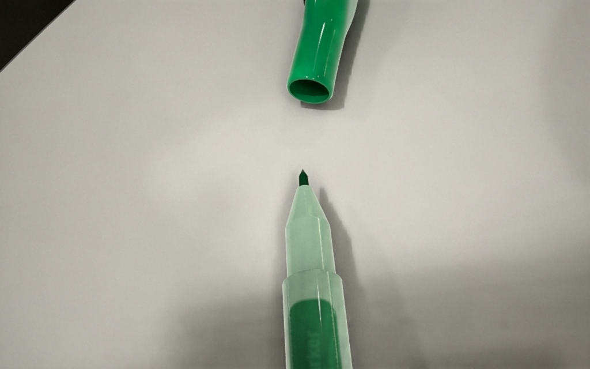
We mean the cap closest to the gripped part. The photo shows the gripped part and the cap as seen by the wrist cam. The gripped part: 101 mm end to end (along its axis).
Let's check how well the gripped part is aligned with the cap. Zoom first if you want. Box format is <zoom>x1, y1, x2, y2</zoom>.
<zoom>140, 20, 480, 360</zoom>
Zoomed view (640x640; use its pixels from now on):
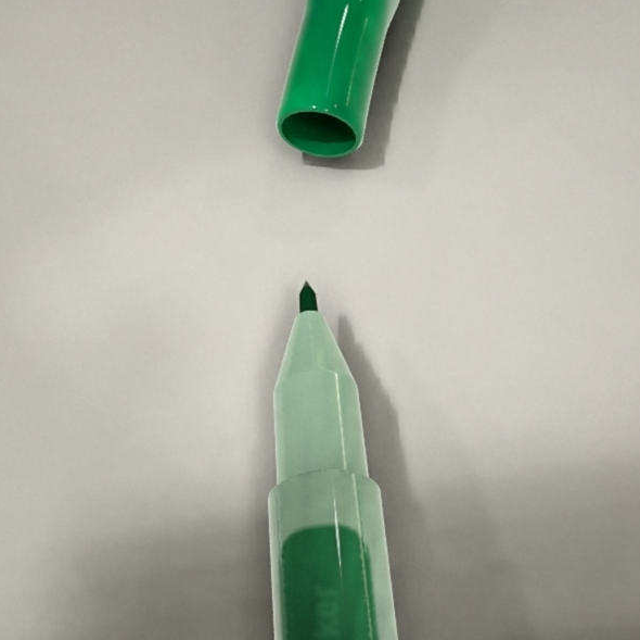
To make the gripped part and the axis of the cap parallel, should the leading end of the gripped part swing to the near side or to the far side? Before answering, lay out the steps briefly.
If it were straight, the gripped part would be seen about 66° from end-on
It's seen about 52° from end-on
Its rear end leans 66 - 52 = 14° to the near side, so its leading end points to the far side
So: Near side
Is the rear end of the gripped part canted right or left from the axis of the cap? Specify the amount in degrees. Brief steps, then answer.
Leading end at (306, 280)
30 mm back along its center line: (328, 547)
If it were straight, that would be at (246, 563)
The difference has a component of 73.5 px right
At about 10.9 px/mm, that's 73.5 / 10.9 = 6.7 mm
Its rear end leans asin(6.7 / 30) = 13° that way, so its leading end points left
So: Right, 13 deg
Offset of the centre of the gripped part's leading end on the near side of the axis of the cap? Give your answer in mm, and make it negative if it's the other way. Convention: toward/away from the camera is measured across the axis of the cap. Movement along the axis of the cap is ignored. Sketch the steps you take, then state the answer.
Leading end at (306, 280), cap at (318, 133)
Gap along the axis ≈ 20.9 mm
Pushed straight in, it lands at (340, 115)
Its miss has a component of 22.4 px to the near side
Scale that way ≈ 4.76 px/mm
Offset = 22.4 / 4.76 = 4.7 mm
So: 4.7
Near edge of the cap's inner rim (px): (322, 112)
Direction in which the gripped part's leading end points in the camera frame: [-0.06, -0.81, 0.59]
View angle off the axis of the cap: 58 deg
